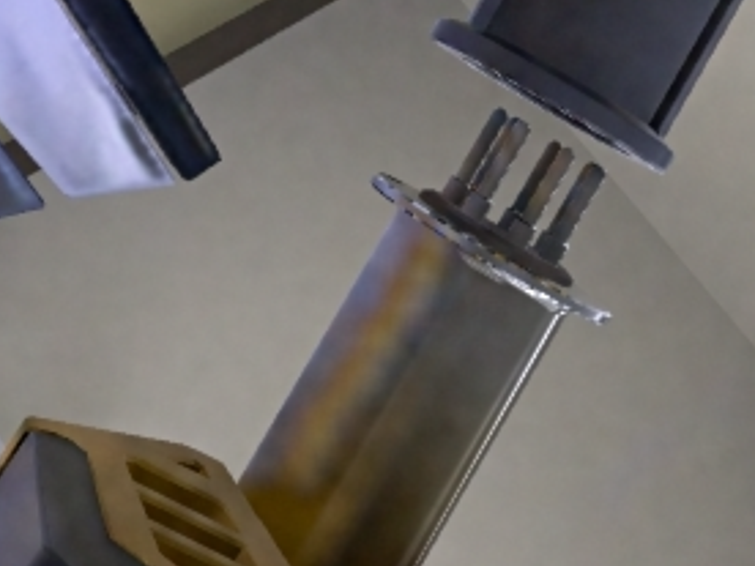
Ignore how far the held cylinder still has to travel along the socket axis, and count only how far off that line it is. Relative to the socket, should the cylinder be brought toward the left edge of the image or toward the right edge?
It should be brought toward the left edge.
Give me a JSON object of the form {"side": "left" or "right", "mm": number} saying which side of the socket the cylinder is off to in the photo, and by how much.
{"side": "right", "mm": 2.6}
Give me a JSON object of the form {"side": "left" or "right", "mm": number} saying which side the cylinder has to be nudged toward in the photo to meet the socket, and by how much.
{"side": "left", "mm": 2.6}
